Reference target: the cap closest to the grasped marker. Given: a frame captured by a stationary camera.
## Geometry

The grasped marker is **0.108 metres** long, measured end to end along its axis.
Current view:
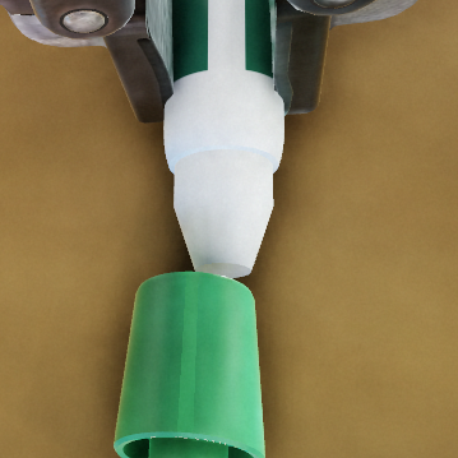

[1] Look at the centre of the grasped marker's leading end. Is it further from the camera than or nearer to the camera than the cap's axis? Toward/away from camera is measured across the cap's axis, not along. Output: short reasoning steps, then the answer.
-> Leading end at (222, 270), cap at (194, 295)
Gap along the axis ≈ 6.3 mm
Pushed straight in, it lands at (221, 310)
Its miss has a component of 13.2 px further from the camera
Scale that way ≈ 2.82 px/mm
Offset = 13.2 / 2.82 = 4.7 mm
Final answer: further
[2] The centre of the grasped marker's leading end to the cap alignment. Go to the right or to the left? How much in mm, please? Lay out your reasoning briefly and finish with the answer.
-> Leading end at (222, 270), cap at (194, 295)
Gap along the axis ≈ 6.3 mm
Pushed straight in, it lands at (221, 310)
Its miss has a component of 27.7 px to the right
Scale that way ≈ 7.25 px/mm
Offset = 27.7 / 7.25 = 3.8 mm
Final answer: left, 3.8 mm
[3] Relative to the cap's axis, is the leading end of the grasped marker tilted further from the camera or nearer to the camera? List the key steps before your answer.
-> Leading end at (222, 270)
30 mm back along its center line: (223, 86)
If it were straight, that would be at (227, 101)
The difference has a component of 17.3 px nearer to the camera
At about 3.68 px/mm, that's 17.3 / 3.68 = 4.7 mm
Its rear end leans asin(4.7 / 30) = 9° that way, so its leading end points further from the camera
Final answer: further
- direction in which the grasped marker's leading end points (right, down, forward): [-0.09, 0.94, -0.32]
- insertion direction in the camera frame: [-0.14, 0.88, -0.46]
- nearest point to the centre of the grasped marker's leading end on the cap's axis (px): (196, 255)
